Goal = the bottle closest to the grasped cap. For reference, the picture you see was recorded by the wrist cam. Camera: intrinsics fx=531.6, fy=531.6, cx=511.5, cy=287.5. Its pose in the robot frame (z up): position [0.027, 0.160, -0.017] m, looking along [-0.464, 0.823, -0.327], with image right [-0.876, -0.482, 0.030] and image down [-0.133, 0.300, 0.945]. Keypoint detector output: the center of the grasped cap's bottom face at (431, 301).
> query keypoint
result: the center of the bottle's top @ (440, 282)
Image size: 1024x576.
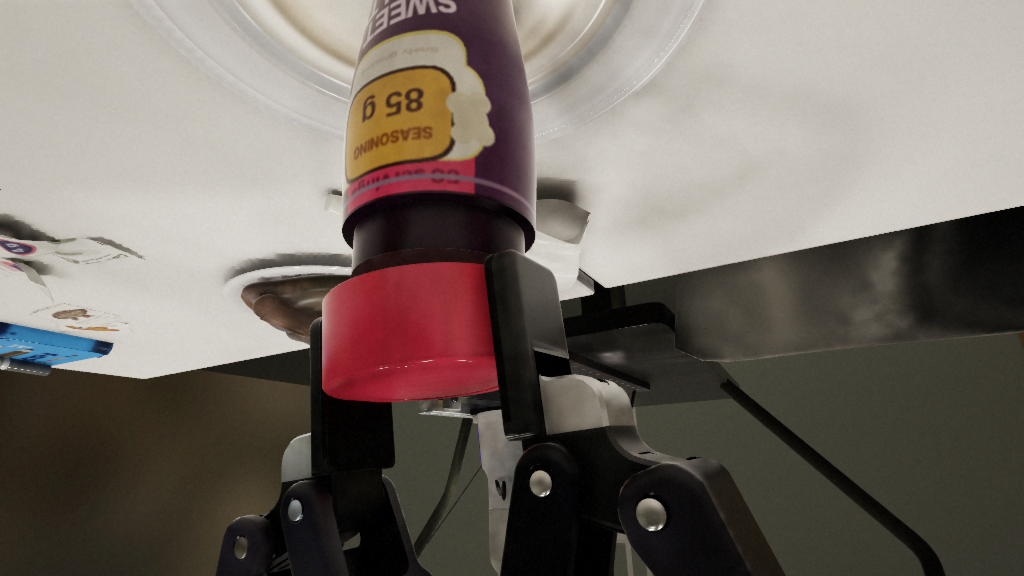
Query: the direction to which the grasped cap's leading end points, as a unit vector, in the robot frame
[0.08, 0.04, -1.00]

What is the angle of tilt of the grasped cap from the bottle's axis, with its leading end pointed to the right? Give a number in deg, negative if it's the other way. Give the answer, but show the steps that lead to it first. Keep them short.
Leading end at (431, 301)
20 mm back along its center line: (436, 383)
If it were straight, that would be at (429, 384)
The difference has a component of 7.5 px to the right
At about 4.4 px/mm, that's 7.5 / 4.4 = 1.7 mm
Its rear end leans asin(1.7 / 20) = 5° that way, so its leading end points to the left
=> -5

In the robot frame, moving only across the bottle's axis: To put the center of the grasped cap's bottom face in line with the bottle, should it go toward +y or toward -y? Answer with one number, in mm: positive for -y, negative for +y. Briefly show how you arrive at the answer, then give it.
Move to the right ≈ 2.1 mm, along [-0.93, -0.36, 0.00]
Move further from the camera ≈ -0.3 mm, along [-0.36, 0.93, 0.00]
y: 2.1 × -0.36 + -0.3 × 0.93 = -1.0 mm
=> 1.0

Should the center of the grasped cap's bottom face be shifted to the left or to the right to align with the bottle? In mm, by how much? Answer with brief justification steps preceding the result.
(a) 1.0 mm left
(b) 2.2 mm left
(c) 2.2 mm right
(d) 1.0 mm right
Leading end at (431, 301), bottle at (440, 282)
Gap along the axis ≈ 4.7 mm
Pushed straight on, it lands at (431, 282)
Its miss has a component of 8.9 px to the left
Scale that way ≈ 4.13 px/mm
Offset = 8.9 / 4.13 = 2.2 mm
=> c

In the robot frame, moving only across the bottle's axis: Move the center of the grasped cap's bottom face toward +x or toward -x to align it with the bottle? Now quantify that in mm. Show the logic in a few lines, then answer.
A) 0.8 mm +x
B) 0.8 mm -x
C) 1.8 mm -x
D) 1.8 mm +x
Move to the right ≈ 2.1 mm, along [-0.93, -0.36, 0.00]
Move further from the camera ≈ -0.3 mm, along [-0.36, 0.93, 0.00]
x: 2.1 × -0.93 + -0.3 × -0.36 = -1.8 mm
=> C

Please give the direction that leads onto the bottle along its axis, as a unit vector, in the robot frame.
[0.00, 0.00, -1.00]
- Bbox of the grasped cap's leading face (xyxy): [322, 261, 532, 329]
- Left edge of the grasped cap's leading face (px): (324, 308)
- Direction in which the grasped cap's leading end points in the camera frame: [-0.12, -0.94, 0.32]
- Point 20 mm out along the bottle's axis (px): (439, 363)
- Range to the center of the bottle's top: 13.1 cm
